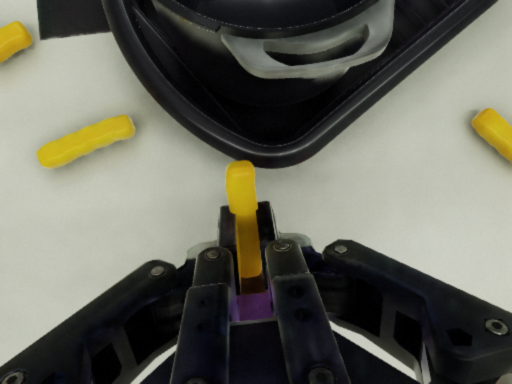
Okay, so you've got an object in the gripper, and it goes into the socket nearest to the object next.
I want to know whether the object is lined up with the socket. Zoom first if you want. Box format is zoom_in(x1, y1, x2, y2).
zoom_in(200, 160, 340, 300)
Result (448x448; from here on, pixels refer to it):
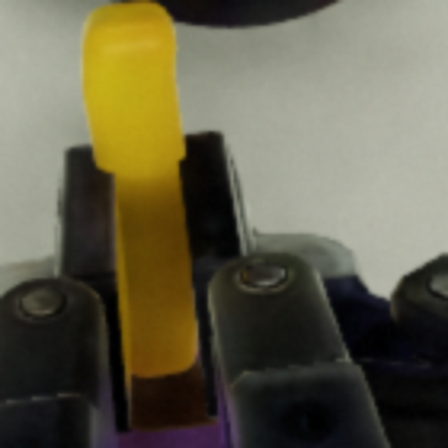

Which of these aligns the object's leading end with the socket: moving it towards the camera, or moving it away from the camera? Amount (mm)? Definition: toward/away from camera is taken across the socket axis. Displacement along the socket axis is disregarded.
towards, 4.3 mm

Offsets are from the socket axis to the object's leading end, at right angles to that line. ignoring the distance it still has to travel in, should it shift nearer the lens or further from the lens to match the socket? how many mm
nearer the lens, 4.3 mm

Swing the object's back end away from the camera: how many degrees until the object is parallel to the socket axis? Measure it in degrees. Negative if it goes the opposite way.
0

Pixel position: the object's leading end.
(159, 361)

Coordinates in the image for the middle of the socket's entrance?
(174, 394)

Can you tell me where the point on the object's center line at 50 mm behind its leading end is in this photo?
(127, 39)

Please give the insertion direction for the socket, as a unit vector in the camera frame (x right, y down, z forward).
[0.07, 0.91, 0.42]

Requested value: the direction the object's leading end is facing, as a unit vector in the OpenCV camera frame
[0.07, 0.91, 0.42]

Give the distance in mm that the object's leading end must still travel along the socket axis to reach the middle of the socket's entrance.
2.8 mm

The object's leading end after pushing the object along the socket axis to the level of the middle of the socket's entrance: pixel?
(160, 376)

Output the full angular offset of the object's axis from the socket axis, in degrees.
0°
